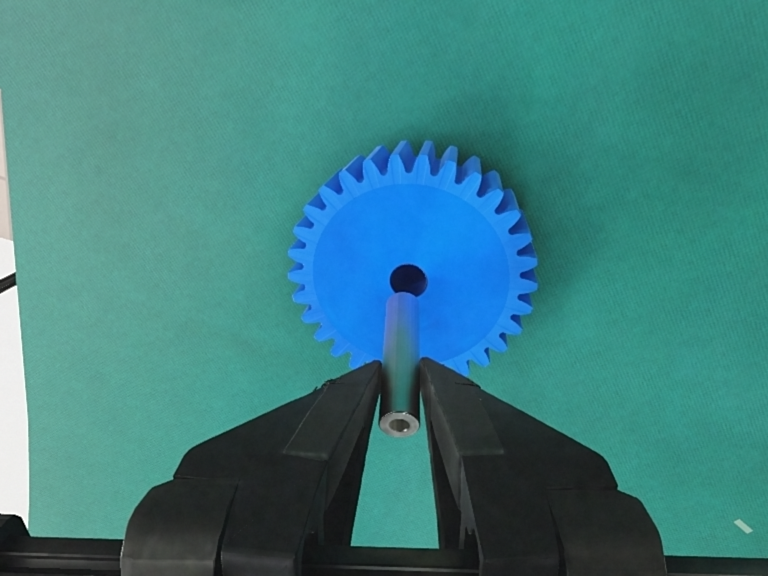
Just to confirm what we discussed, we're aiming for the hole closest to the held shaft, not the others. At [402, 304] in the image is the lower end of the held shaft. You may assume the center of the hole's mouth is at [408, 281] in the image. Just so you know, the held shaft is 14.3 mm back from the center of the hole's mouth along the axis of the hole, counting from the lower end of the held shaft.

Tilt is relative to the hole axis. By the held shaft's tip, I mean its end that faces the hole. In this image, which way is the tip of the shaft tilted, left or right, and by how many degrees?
Left, 8 degrees

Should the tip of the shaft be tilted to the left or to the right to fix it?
The tip should be tilted to the right.

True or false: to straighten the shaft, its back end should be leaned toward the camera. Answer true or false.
true

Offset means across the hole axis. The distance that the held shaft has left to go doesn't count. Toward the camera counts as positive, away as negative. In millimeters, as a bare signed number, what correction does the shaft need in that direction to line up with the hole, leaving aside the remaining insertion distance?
2.9

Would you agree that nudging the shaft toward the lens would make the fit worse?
No
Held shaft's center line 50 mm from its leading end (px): [399, 415]
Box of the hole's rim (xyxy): [390, 264, 426, 297]
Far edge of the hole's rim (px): [404, 297]
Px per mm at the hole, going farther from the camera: 2.3
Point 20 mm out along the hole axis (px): [402, 304]
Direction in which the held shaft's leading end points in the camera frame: [0.05, -0.62, 0.78]
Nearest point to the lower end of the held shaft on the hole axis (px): [404, 297]
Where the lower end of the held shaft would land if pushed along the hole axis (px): [407, 288]
